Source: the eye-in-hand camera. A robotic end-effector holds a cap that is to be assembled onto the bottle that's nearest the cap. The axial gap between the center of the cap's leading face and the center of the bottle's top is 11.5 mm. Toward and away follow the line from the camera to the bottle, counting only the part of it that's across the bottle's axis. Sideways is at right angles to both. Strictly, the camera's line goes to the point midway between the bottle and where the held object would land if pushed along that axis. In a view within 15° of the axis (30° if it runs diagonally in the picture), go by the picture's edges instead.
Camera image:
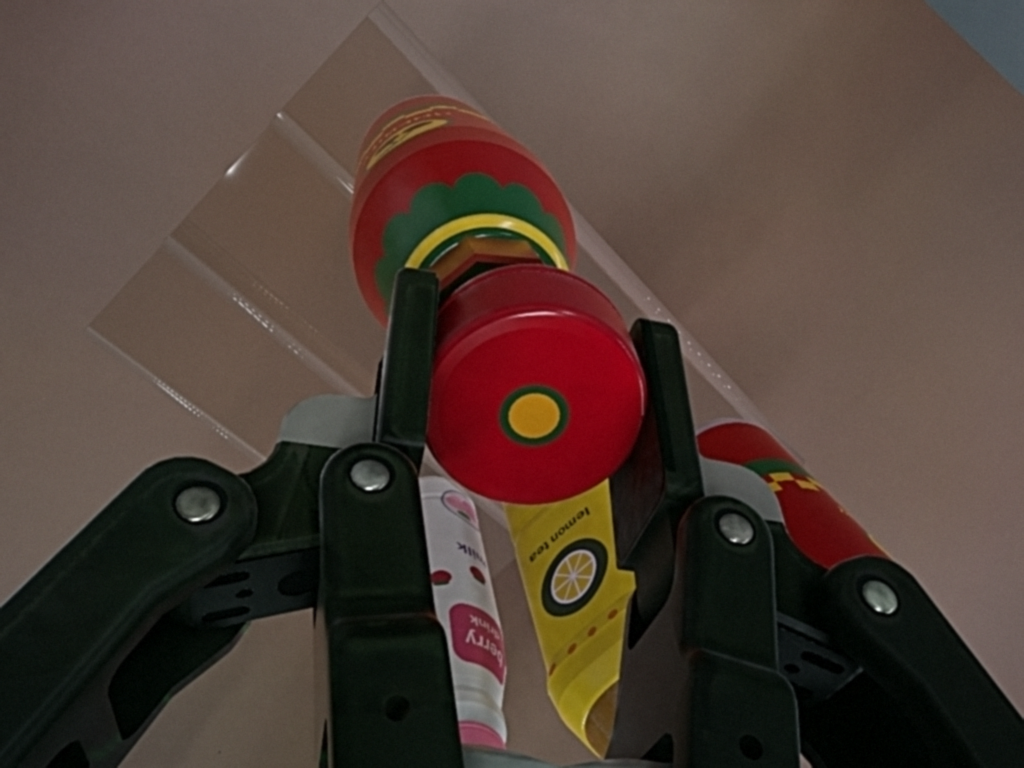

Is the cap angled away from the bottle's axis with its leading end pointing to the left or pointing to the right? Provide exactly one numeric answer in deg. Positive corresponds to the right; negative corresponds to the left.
6.9

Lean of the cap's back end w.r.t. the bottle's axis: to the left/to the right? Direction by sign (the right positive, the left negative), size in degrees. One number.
-6.9

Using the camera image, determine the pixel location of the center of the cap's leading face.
[525, 361]

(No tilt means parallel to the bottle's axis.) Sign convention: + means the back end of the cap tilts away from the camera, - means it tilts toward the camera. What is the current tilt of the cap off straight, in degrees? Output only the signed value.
+1.7

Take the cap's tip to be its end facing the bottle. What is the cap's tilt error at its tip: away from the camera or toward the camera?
The tip is off by 1.7° toward the camera.

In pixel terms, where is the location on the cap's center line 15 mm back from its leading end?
[532, 403]

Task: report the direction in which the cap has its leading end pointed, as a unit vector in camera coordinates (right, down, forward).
[-0.05, -0.46, 0.88]

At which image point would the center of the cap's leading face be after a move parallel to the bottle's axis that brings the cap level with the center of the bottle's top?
[515, 338]

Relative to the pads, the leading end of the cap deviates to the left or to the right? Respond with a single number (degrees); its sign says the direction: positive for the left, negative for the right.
-0.6

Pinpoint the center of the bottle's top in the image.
[498, 331]

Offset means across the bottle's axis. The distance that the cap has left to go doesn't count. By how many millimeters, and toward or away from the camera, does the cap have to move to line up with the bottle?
2.6 mm toward the camera.

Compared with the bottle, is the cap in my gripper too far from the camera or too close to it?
It's too far from the camera.

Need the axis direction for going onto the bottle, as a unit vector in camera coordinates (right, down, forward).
[-0.15, -0.39, 0.91]
